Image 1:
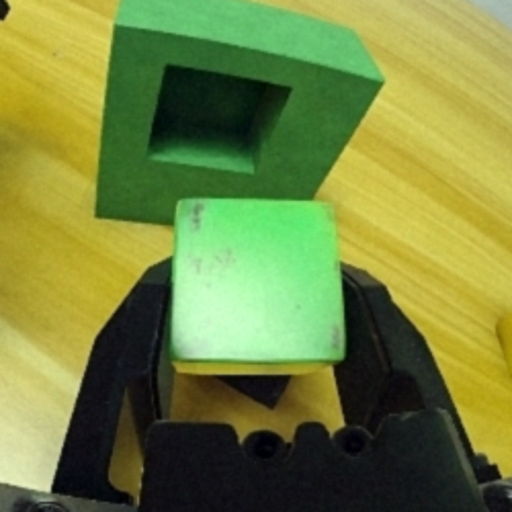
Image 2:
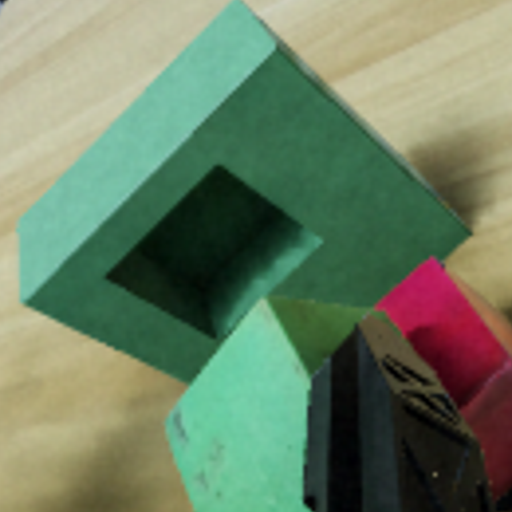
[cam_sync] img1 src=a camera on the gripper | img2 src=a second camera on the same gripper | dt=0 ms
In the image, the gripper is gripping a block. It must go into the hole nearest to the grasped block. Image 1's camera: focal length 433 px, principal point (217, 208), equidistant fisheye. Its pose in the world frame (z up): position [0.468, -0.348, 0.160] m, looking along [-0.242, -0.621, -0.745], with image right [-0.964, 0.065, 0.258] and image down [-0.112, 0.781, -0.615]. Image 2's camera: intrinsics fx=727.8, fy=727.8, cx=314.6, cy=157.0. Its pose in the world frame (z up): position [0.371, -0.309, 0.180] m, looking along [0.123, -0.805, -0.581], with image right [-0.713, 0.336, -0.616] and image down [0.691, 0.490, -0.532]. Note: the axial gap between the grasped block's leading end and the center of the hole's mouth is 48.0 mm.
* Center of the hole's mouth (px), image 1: (215, 124)
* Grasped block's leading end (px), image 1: (249, 229)
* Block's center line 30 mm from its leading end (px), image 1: (250, 334)
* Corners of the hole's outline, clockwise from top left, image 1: (165, 63), (293, 87), (253, 173), (145, 158)
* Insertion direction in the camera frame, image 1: [-0.06, -0.78, 0.62]
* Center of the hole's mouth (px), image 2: (218, 258)
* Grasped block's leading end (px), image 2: (277, 363)
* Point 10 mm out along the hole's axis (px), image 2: (227, 280)
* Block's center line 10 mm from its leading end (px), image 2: (297, 400)
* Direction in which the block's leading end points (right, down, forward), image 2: [-0.46, -0.62, 0.64]
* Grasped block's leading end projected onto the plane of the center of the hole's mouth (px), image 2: (226, 237)
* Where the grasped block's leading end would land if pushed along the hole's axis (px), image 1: (234, 120)
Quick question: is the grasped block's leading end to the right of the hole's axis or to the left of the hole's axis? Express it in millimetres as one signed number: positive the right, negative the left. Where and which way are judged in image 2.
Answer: +4.0
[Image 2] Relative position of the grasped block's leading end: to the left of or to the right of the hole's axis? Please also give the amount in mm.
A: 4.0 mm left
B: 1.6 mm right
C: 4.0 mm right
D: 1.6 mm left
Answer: C
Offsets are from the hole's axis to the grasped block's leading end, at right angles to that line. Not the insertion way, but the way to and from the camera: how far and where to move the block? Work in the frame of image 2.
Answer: 5.7 mm farther from the camera
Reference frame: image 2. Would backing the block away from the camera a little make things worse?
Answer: No
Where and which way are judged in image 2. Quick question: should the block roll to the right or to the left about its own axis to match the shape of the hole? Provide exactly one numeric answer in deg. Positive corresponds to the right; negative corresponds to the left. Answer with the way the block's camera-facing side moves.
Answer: +14
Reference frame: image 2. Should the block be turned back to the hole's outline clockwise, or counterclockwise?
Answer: clockwise
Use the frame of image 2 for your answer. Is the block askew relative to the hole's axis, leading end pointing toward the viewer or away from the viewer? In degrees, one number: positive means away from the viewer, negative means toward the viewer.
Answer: -13
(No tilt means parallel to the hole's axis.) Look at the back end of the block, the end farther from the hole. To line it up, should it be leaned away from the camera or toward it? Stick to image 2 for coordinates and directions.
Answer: Toward it
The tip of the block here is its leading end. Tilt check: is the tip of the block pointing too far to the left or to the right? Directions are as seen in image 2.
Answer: left
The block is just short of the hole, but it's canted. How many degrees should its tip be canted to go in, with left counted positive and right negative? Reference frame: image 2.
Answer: -5°
